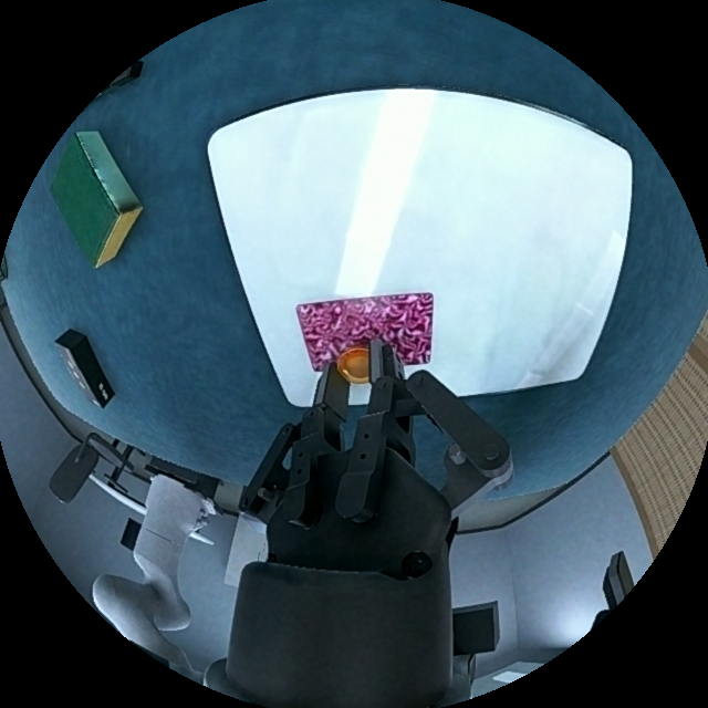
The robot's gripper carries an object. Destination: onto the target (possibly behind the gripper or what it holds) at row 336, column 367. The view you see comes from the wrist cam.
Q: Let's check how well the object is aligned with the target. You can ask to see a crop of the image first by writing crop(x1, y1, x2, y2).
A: crop(230, 230, 450, 450)
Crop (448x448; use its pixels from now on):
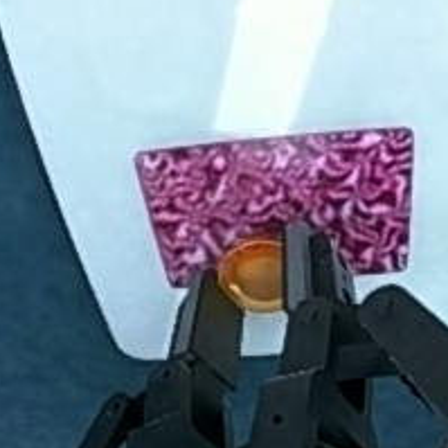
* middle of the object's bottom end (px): [265, 270]
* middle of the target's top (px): [279, 215]
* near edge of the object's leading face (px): [265, 234]
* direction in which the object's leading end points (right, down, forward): [0.05, -0.62, 0.78]
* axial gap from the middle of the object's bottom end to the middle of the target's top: 11.3 mm
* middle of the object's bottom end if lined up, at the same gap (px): [279, 236]
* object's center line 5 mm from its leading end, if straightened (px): [264, 280]
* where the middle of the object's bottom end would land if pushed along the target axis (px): [265, 250]
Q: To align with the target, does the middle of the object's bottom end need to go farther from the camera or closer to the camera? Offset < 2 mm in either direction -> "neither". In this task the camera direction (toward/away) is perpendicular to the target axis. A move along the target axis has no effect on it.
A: closer
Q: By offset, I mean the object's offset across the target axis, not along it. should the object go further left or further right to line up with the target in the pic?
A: further right
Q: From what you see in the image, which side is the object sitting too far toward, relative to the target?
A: The left
